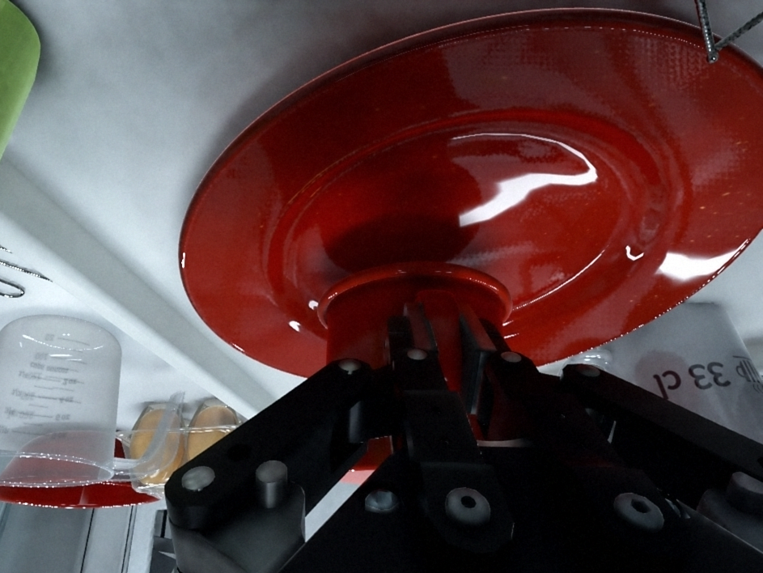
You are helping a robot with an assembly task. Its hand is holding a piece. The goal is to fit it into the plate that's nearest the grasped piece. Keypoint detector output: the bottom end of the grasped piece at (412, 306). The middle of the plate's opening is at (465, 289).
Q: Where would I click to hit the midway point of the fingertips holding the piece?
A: (431, 328)
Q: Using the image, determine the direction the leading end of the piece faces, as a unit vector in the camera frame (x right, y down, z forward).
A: [0.03, -0.91, 0.41]
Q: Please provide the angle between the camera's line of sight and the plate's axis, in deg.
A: 60
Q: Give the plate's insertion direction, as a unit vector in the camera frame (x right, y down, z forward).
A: [-0.06, -0.87, 0.50]
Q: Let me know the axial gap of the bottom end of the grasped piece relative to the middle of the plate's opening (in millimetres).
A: 5.3
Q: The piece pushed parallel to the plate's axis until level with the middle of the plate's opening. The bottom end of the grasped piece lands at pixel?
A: (411, 296)
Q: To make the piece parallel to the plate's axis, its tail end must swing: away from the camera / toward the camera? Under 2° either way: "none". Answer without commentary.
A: Toward
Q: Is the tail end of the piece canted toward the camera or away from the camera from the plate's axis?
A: Away
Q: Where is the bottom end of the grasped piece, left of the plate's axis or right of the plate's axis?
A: Left
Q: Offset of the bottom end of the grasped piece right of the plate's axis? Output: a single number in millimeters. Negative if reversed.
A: -26.2
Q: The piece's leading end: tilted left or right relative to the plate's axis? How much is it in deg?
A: 6° right
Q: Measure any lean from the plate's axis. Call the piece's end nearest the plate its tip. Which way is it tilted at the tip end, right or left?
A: right
